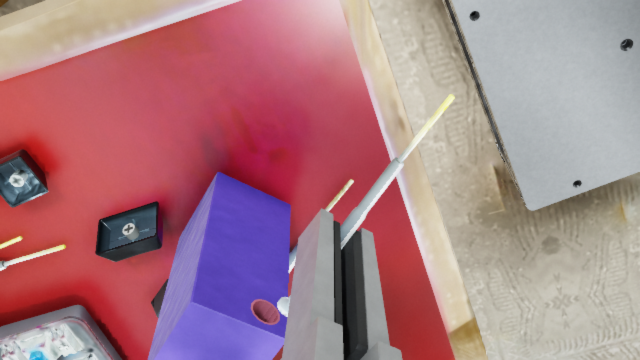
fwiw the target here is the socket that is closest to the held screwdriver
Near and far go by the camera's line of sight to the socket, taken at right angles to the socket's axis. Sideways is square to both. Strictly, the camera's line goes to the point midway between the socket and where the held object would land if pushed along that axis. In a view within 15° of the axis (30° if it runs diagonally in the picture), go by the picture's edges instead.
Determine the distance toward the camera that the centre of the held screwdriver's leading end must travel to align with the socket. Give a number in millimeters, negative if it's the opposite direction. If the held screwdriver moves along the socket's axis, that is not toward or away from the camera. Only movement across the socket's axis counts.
-3.7
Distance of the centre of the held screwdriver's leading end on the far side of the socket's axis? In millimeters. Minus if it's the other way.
-3.7
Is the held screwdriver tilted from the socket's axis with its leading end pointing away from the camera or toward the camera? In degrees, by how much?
Toward, 1 degree
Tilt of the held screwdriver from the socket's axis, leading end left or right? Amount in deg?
Left, 1 degree
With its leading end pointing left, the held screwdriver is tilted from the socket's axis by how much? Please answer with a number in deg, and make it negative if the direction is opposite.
1
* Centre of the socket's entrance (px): [265, 311]
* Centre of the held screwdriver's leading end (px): [286, 309]
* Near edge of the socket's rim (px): [259, 319]
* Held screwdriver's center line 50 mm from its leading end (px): [374, 194]
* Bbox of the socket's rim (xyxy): [253, 300, 277, 322]
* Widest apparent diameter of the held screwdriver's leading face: 23 px
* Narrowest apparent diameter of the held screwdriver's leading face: 14 px
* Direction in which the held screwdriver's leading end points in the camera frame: [-0.52, 0.73, 0.44]
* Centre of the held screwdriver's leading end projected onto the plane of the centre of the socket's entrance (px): [273, 327]
